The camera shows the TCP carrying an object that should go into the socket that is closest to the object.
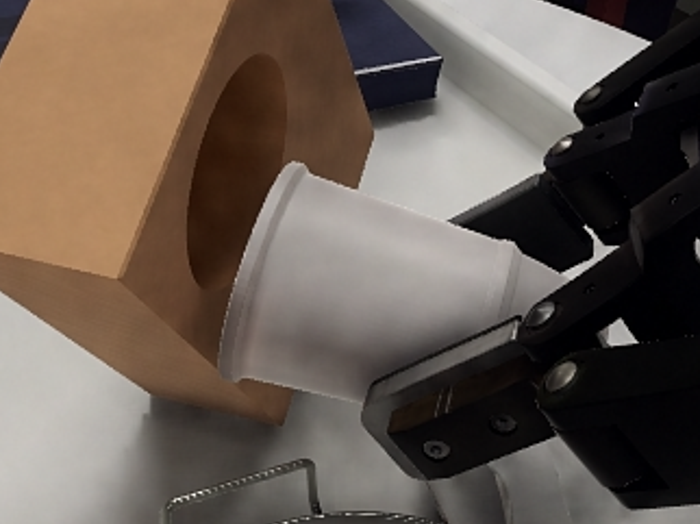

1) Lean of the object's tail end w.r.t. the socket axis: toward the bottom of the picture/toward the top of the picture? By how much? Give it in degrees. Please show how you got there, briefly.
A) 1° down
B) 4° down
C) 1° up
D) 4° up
Leading end at [259, 268]
30 mm back along its center line: [399, 308]
If it were straight, that would be at [399, 299]
The difference has a component of 10.1 px toward the bottom of the picture
At about 5.02 px/mm, that's 10.1 / 5.02 = 2.0 mm
Its tail end leans asin(2.0 / 30) = 4° that way, so its leading end points toward the top of the picture
So: B
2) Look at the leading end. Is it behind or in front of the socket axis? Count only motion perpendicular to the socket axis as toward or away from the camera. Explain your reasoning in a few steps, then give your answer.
Leading end at [259, 268], socket at [241, 171]
Gap along the axis ≈ 7.0 mm
Pushed straight in, it lands at [227, 260]
Its miss has a component of 8.3 px away from the viewer
Scale that way ≈ 1.66 px/mm
Offset = 8.3 / 1.66 = 5.0 mm
So: Behind
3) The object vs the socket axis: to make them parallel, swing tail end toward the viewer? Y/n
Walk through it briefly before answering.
If it were straight, the object would be seen about 72° from end-on
It's seen about 81° from end-on
Its tail end leans 81 - 72 = 9° away from the viewer, so its leading end points toward the viewer
So: Yes
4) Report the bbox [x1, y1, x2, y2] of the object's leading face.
[217, 161, 296, 378]
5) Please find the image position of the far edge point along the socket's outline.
[277, 183]
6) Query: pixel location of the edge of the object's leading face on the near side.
[238, 269]
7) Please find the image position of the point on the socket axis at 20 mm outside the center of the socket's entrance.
[334, 191]
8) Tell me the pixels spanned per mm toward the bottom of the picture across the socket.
4.9
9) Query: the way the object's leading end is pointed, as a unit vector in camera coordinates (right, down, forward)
[-0.96, -0.28, 0.01]
